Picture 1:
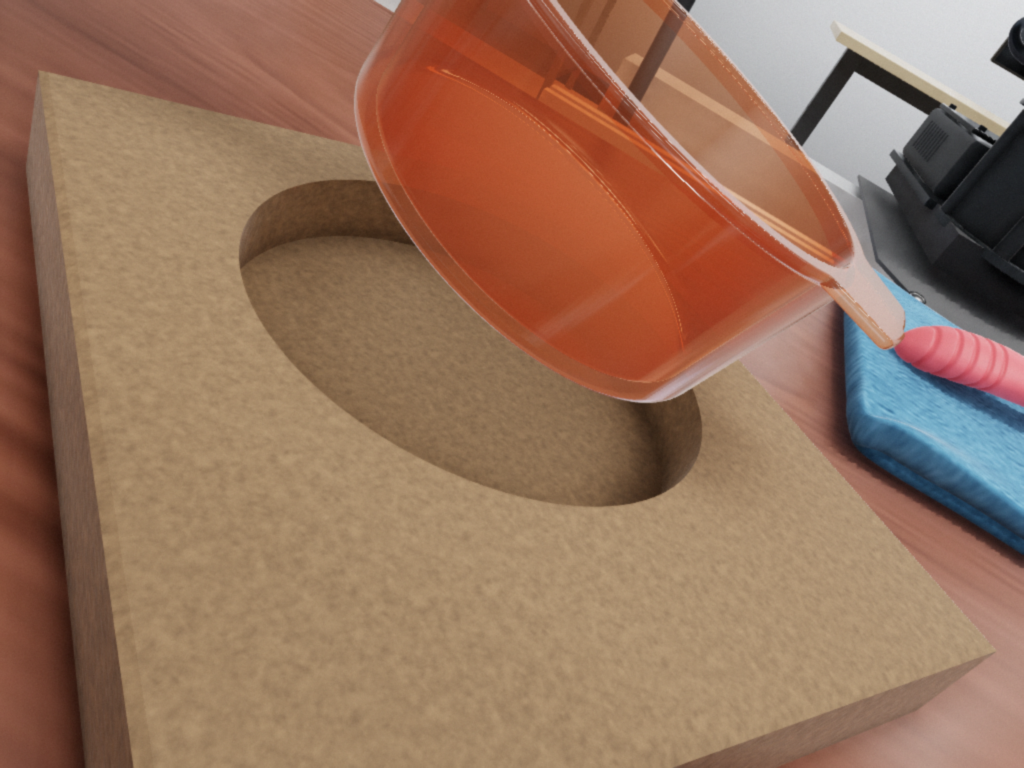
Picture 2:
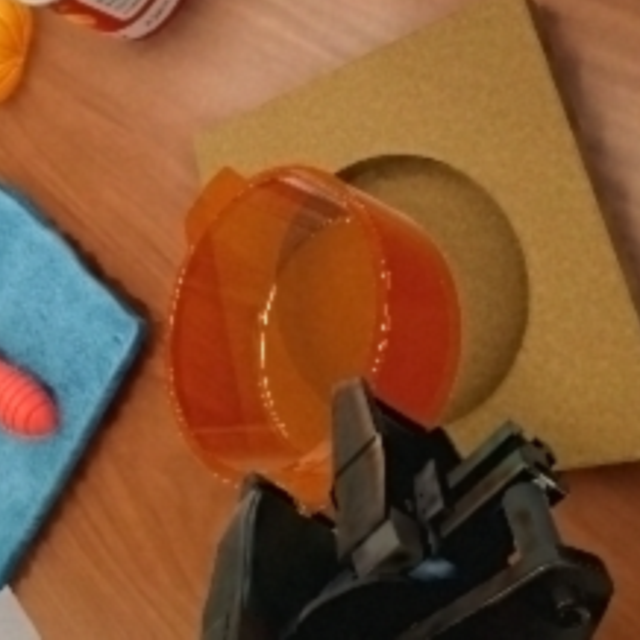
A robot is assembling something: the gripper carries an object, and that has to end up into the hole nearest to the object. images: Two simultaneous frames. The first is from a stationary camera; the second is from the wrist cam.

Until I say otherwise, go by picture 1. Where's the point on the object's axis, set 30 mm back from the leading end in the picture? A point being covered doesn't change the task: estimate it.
(655, 106)

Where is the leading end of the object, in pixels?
(537, 224)

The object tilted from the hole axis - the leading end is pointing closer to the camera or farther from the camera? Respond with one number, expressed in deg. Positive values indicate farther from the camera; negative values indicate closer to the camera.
3

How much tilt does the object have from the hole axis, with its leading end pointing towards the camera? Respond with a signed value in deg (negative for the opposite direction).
-3

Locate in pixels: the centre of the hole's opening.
(490, 317)

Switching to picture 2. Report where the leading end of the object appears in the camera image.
(349, 336)

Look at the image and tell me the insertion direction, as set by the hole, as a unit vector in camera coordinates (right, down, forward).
[0.58, 0.15, 0.80]

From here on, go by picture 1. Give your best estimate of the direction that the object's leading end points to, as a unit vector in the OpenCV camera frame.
[-0.64, 0.55, 0.54]

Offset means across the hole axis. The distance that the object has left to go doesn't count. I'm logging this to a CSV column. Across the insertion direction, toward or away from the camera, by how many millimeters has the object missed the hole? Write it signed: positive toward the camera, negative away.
-16.2

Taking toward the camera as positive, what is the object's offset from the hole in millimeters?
-16.2 mm

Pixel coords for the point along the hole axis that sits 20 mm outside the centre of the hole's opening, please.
(540, 222)

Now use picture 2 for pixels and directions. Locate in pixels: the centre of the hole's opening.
(388, 289)

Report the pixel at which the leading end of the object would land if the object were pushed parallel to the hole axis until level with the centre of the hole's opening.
(369, 335)

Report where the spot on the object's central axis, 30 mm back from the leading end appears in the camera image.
(279, 320)

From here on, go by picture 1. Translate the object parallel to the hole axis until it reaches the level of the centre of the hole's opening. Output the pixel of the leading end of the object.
(507, 281)

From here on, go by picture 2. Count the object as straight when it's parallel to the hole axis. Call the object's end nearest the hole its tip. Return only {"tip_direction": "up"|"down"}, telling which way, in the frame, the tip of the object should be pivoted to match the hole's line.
{"tip_direction": "up"}

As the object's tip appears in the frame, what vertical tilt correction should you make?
Tip tilted up

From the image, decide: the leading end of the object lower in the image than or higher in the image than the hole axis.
Lower

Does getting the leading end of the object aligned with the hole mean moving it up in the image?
Yes
